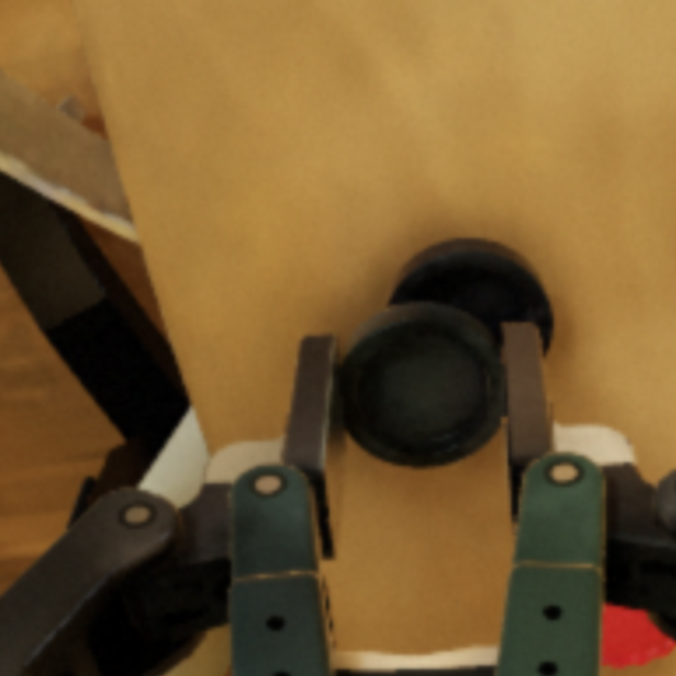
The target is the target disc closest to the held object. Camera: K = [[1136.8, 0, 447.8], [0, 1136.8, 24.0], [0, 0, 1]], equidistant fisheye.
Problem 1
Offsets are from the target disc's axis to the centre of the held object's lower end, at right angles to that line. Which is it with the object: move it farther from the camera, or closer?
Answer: Move it closer to the camera, 8 mm.

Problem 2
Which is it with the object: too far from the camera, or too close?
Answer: Too far from the camera, 8 mm.

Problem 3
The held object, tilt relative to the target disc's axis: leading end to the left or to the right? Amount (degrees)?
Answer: left, 1°

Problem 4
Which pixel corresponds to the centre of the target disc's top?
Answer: x=468, y=330

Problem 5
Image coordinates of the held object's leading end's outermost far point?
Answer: x=427, y=448

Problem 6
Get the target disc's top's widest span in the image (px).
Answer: 170 px

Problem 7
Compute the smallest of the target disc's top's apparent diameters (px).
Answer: 149 px

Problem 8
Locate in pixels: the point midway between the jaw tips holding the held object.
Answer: x=422, y=373

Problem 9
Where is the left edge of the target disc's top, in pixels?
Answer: x=382, y=335

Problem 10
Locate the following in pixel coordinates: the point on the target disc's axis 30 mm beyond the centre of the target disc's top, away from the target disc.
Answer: x=478, y=411

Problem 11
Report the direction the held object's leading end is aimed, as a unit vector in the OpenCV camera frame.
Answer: [-0.05, -0.19, 0.98]

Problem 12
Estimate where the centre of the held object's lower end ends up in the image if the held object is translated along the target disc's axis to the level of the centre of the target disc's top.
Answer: x=421, y=369
